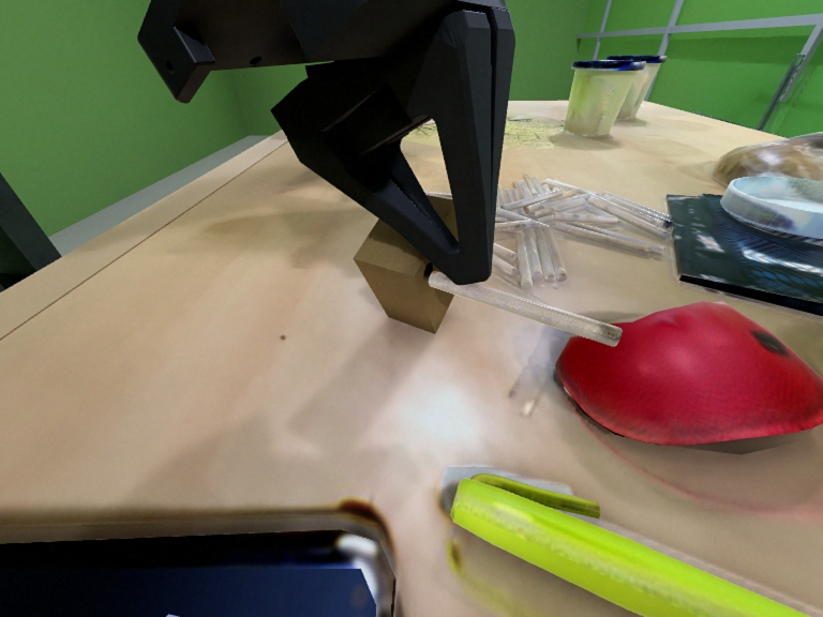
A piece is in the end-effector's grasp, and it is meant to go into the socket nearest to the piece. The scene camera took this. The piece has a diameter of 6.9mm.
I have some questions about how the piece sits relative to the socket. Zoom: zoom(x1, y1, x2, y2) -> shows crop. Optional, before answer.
zoom(410, 220, 520, 330)
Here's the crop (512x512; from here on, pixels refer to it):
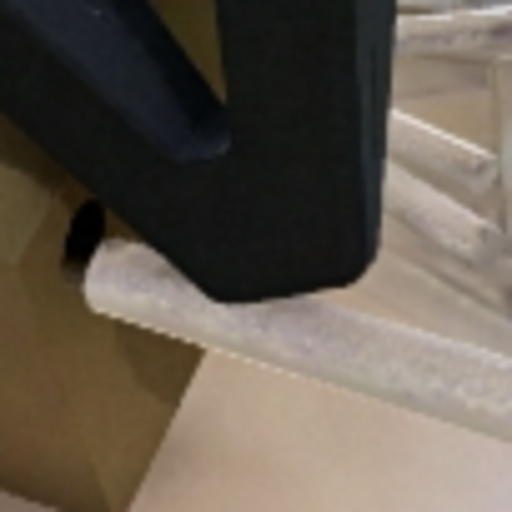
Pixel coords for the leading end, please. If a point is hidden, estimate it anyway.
(99, 271)
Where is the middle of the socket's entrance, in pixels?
(83, 242)
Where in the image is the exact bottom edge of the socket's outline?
(70, 287)
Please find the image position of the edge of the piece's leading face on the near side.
(85, 268)
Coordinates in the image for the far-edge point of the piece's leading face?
(111, 275)
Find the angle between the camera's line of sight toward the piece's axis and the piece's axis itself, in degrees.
69°
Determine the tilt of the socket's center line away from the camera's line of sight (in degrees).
68°
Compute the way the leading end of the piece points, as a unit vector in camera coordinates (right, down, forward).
[-0.87, -0.32, 0.38]
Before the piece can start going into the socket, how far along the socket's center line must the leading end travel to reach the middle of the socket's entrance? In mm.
2.8 mm
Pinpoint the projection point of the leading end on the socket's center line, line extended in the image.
(111, 250)
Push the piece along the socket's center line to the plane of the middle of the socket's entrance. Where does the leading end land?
(71, 263)
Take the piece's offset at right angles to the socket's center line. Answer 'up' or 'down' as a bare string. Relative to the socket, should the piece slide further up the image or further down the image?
up
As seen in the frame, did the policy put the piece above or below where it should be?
Below
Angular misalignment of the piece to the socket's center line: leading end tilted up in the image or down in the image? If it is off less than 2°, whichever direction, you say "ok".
ok
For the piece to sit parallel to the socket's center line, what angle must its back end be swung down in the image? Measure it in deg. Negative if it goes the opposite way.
-1
